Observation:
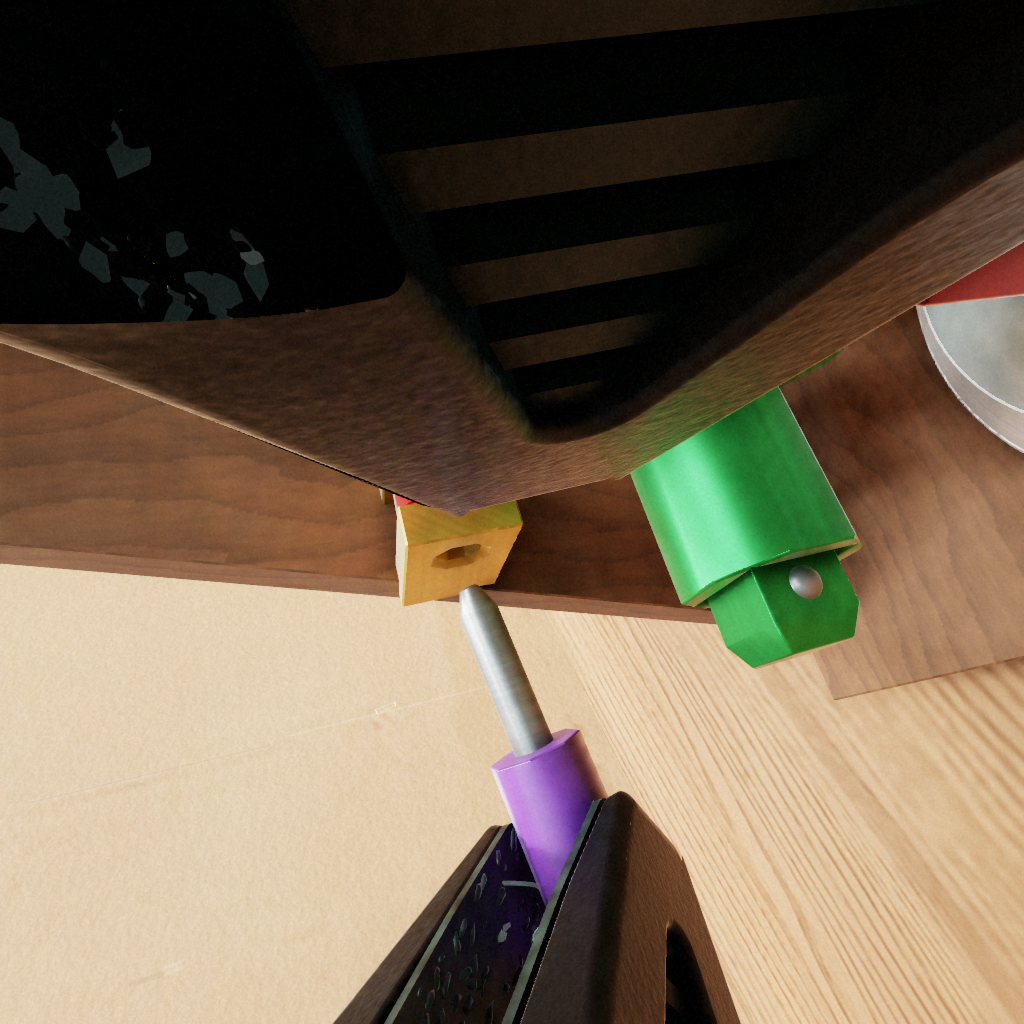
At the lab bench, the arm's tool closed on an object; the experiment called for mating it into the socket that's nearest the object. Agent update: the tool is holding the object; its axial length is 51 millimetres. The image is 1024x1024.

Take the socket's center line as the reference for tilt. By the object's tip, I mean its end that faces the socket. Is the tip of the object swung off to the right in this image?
No.
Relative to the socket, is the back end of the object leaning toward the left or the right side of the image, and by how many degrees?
Toward the right side, 8 degrees
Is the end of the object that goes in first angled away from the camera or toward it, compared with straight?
toward
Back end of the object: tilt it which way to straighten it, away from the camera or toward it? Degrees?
Toward the camera, 10°
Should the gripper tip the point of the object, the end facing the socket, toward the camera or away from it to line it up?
Away from it
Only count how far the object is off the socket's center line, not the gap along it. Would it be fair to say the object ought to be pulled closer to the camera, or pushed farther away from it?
pulled
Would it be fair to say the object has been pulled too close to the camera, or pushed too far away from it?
pushed
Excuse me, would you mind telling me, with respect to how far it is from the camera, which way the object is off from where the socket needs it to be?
Too far from the camera
